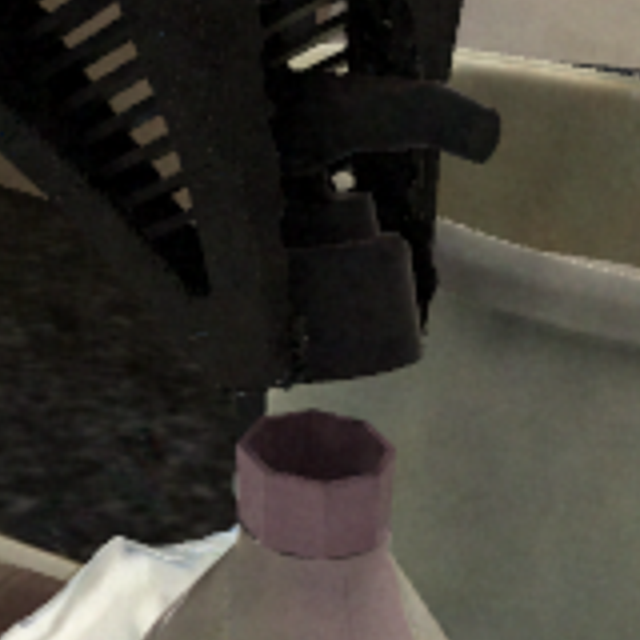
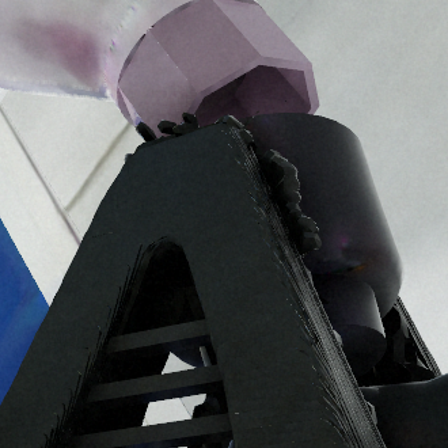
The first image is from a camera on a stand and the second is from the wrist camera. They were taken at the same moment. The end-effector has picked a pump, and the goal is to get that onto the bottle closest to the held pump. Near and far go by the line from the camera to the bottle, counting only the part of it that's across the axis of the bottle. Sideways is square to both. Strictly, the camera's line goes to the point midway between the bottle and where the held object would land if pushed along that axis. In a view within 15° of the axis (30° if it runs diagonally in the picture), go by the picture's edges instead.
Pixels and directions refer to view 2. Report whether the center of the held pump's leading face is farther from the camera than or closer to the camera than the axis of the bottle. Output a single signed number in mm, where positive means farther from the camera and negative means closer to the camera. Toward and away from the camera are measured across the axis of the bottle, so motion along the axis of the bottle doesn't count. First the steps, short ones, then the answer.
View 2: leading end at (247, 185), bottle at (245, 127)
View 1: leading end at (329, 364), bottle at (318, 446)
Let g be the gap along the axis, d the offset away from view 2's camera, and s the offset to the right in view 2
s ≈ -4.5 mm
In view 2 it looks 6.0 mm out along the axis: 0.82 g + 0.57 d + 0.01 s = 6.0
In view 1 it looks 13.2 mm out along the axis: 0.87 g - 0.32 d - 0.37 s = 13.2
Solving: g = 11.2 mm, d = -5.5 mm
=> -5.5
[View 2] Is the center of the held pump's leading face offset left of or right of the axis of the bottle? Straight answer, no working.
Left
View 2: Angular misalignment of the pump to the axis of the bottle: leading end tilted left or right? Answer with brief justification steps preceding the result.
Leading end at (247, 185)
10 mm back along its center line: (267, 254)
If it were straight, that would be at (290, 241)
The difference has a component of 25.8 px left
At about 8.23 px/mm, that's 25.8 / 8.23 = 3.1 mm
Its back end leans asin(3.1 / 10) = 18° that way, so its leading end points right
=> Right
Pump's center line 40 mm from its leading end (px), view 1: (285, 87)
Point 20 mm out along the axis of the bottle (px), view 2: (326, 228)
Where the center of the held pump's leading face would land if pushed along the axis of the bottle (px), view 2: (204, 128)
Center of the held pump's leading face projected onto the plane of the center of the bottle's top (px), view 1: (326, 426)
